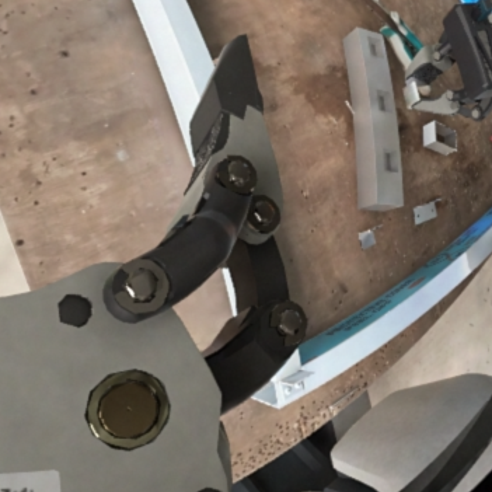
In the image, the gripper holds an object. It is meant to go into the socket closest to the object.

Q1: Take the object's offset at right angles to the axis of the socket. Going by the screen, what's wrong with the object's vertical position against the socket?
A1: It's low
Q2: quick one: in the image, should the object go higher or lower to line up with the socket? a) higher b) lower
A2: a
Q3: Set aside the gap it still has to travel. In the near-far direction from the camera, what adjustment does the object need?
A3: Move it nearer the camera.
